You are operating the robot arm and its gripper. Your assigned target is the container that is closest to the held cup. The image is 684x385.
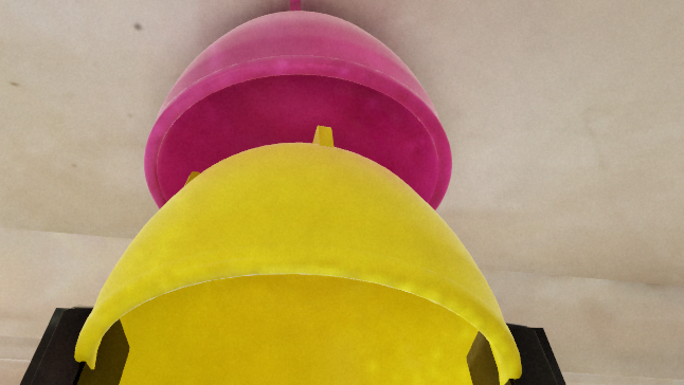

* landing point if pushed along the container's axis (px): (298, 198)
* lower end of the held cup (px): (298, 217)
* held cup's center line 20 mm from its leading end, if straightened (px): (298, 315)
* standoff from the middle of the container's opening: 4.6 mm
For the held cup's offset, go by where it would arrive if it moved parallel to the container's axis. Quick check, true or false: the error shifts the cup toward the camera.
False
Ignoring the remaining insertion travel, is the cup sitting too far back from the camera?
Yes.
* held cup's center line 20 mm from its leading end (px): (296, 307)
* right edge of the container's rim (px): (437, 189)
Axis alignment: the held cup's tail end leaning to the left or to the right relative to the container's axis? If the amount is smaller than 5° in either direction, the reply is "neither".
neither
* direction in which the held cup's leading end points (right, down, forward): [0.03, -0.62, 0.78]
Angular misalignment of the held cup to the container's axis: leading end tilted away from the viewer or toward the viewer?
away
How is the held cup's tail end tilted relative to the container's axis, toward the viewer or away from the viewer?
toward
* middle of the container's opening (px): (296, 189)
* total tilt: 7°
